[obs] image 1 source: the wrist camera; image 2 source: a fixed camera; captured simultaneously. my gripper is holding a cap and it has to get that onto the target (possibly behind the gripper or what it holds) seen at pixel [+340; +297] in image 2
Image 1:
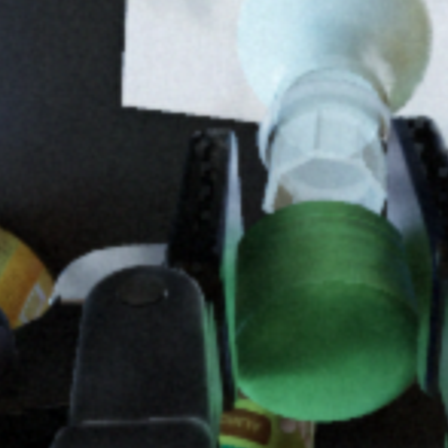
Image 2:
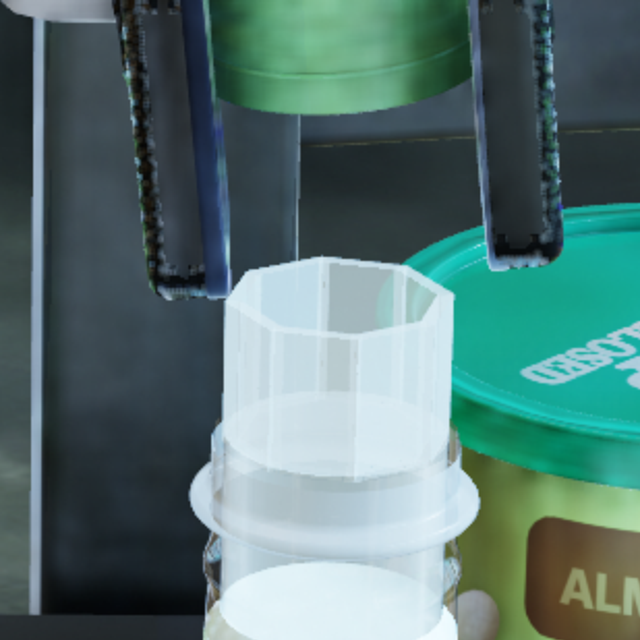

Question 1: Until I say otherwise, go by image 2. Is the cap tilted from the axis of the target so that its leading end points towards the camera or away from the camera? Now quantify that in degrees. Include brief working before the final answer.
If it were straight, the cap would be seen about 71° from end-on
It's seen about 70° from end-on
Its back end leans 71 - 70 = 1° towards the camera, so its leading end points away from the camera
Answer: 1° away

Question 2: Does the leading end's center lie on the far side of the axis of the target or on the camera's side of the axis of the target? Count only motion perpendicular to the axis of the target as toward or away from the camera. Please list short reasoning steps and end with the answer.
Image 2: leading end at (341, 62), target at (340, 297)
Image 1: leading end at (320, 274), target at (324, 201)
Let g be the gap along the axis, d the offset away from image 2's camera, and s the offset to the right in image 2
s ≈ -0.5 mm
In image 2 it looks 20.7 mm out along the axis: 0.93 g + 0.36 d = 20.7
In image 1 it looks 10.4 mm out along the axis: 0.57 g + 0.82 d + 0.04 s = 10.4
Solving: g = 23.7 mm, d = -3.8 mm
Answer: Camera's side

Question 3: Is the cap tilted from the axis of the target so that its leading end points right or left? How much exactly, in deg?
6° right
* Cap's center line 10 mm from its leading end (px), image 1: (324, 322)
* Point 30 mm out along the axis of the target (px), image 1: (315, 324)
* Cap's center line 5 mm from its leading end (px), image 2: (337, 9)
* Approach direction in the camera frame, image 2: [-0.02, 0.92, 0.39]
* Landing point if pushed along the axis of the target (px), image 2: (334, 313)
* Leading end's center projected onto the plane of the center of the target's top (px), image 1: (327, 182)
